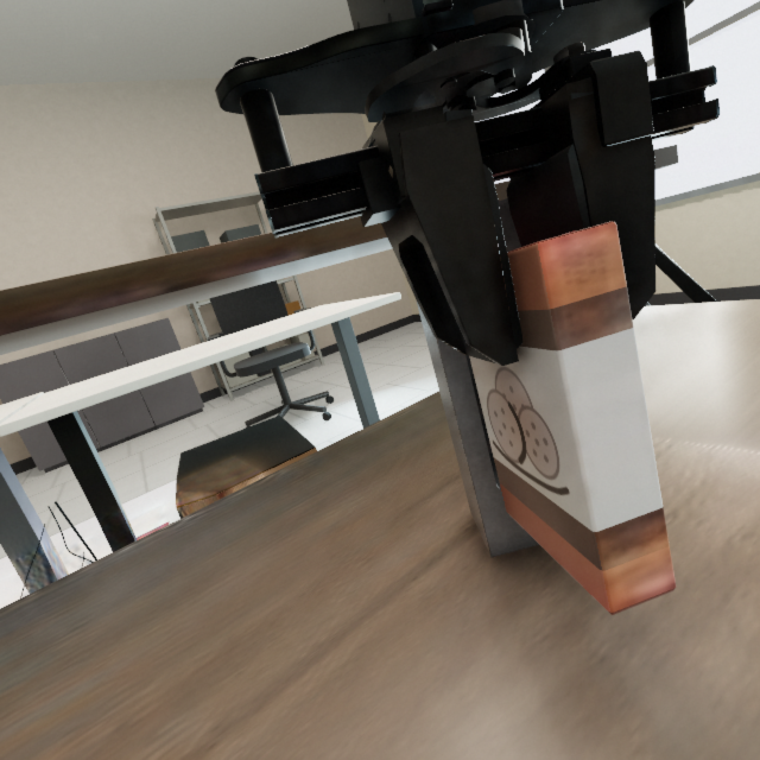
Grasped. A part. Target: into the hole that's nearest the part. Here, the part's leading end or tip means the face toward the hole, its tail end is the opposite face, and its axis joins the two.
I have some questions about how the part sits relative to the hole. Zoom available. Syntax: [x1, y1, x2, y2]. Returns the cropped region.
[290, 110, 730, 550]
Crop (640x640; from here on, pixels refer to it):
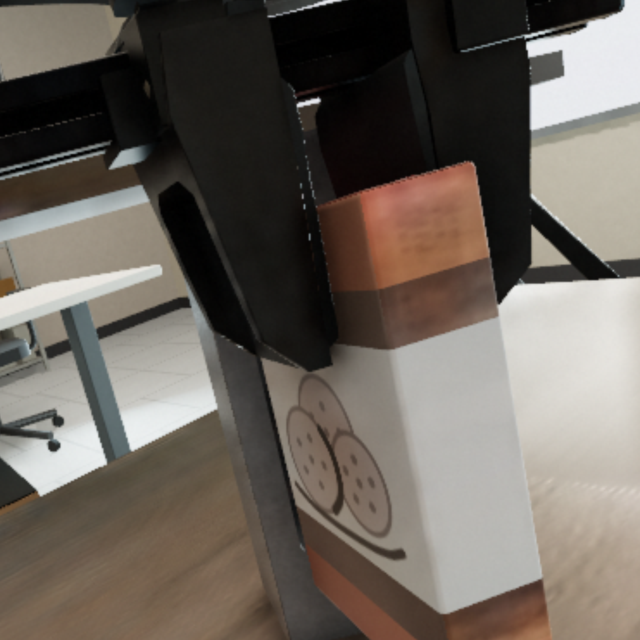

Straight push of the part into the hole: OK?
No. Tilt the part's tail end 7° to the left and 6° toward the bottom of the picture, pivoting on its leading end. Move the part 3 mm to the right and 1 mm toward the bottom of the picture. Then guide it straight in.

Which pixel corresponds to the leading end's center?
(310, 411)

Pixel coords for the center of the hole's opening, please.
(303, 397)

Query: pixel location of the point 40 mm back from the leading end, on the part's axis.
(438, 459)

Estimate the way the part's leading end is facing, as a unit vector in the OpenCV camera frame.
[-0.16, -0.14, 0.98]

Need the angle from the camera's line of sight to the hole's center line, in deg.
23°

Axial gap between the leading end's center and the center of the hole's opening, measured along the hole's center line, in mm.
14 mm

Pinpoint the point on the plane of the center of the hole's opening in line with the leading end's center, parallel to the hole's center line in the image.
(289, 393)
